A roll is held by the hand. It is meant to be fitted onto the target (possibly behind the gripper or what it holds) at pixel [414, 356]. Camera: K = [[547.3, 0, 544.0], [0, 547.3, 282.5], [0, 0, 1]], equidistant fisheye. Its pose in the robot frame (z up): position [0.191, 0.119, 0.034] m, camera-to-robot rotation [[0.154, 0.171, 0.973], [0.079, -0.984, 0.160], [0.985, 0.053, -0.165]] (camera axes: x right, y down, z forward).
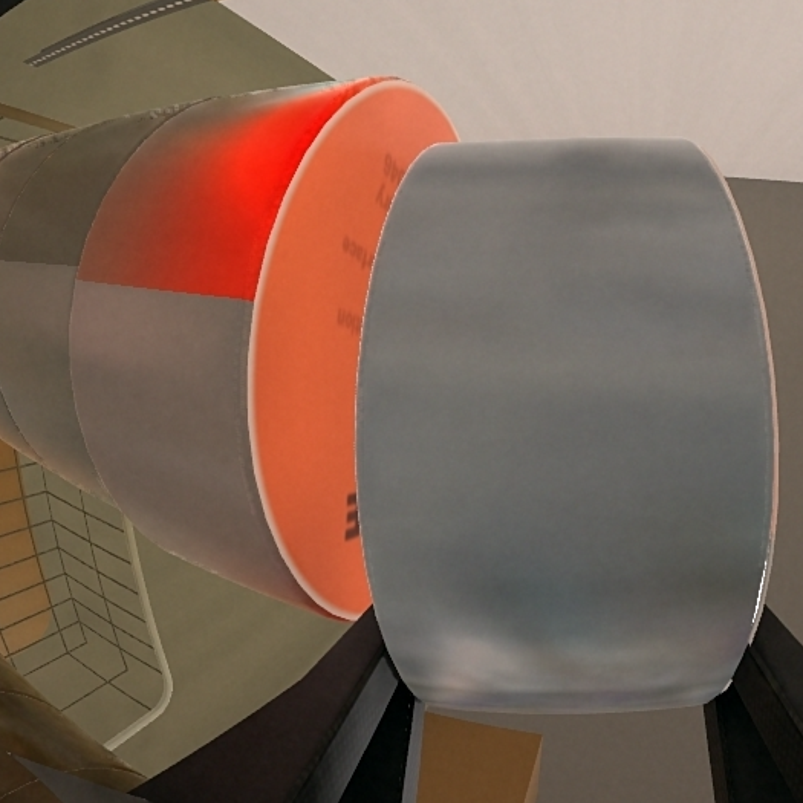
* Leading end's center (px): (455, 425)
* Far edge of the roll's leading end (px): (492, 421)
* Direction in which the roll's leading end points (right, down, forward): [-1.00, 0.02, 0.04]
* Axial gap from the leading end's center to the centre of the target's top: 12 mm
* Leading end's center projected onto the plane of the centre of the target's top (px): (409, 419)
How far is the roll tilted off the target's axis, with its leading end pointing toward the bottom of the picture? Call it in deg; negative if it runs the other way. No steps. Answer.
6
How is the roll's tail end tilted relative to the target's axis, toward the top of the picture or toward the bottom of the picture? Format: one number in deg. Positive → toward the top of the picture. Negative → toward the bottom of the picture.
6
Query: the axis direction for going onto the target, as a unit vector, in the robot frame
[0.00, 0.00, -1.00]
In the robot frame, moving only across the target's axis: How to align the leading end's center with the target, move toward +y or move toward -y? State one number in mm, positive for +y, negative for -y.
15
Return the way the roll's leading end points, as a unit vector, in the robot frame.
[-0.11, -0.10, -0.99]
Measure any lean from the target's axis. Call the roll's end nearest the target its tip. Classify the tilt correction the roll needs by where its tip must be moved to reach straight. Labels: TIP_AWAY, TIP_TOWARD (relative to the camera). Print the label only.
TIP_AWAY
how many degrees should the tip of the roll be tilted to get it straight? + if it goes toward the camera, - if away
-6°
